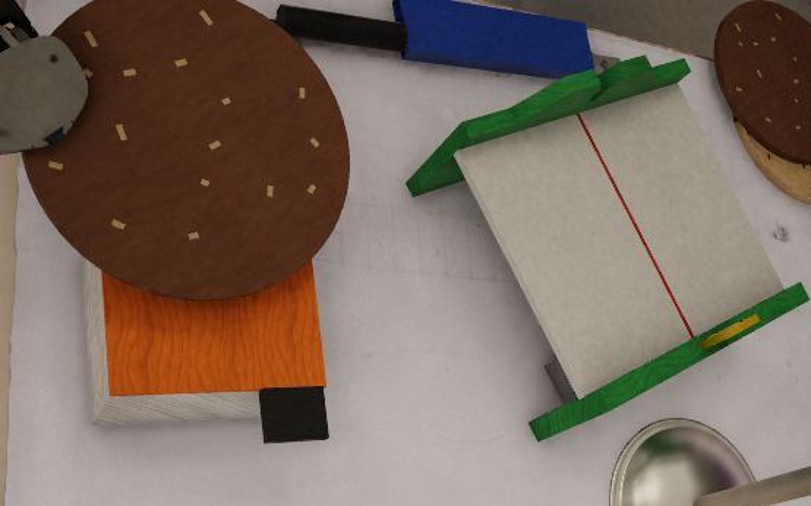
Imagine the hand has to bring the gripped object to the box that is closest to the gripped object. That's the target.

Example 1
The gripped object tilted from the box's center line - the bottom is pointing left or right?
Left
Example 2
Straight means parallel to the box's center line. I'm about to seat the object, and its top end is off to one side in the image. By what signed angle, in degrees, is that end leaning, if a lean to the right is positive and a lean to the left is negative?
6.9°
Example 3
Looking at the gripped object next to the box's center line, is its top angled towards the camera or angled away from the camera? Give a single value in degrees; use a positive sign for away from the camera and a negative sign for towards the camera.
-9.5
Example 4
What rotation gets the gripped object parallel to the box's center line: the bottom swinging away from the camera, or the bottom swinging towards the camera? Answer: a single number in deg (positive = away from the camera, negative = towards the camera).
-9.5
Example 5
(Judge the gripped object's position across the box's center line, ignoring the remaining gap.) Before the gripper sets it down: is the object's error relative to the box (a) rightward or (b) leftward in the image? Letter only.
b
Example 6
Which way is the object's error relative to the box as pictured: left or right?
Left
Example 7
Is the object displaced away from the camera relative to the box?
Yes
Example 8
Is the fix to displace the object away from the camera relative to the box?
No
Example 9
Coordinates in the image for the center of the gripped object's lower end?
(195, 146)
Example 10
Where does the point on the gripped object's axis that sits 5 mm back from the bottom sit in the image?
(197, 143)
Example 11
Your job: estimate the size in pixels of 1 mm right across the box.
1.9
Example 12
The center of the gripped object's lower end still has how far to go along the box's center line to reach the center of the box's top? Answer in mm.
37.2 mm
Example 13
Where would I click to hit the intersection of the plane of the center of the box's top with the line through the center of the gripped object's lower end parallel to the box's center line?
(181, 175)
